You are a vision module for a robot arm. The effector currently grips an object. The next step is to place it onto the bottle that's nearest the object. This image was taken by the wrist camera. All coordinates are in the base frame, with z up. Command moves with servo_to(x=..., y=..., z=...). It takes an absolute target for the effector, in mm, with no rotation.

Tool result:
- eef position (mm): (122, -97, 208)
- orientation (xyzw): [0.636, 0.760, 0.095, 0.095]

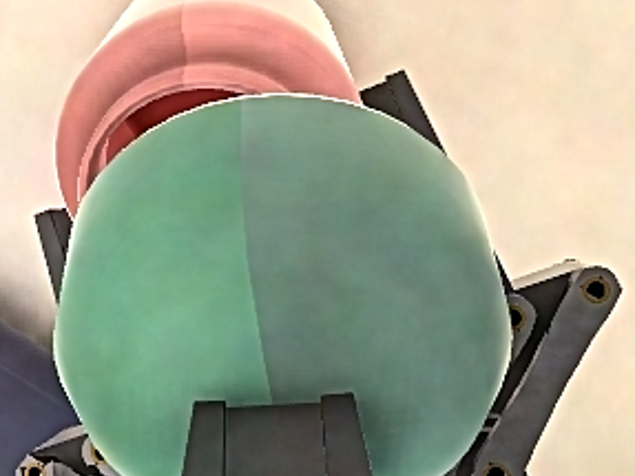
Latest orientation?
[0.636, 0.760, 0.095, 0.095]

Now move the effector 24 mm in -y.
servo_to(x=122, y=-121, z=208)
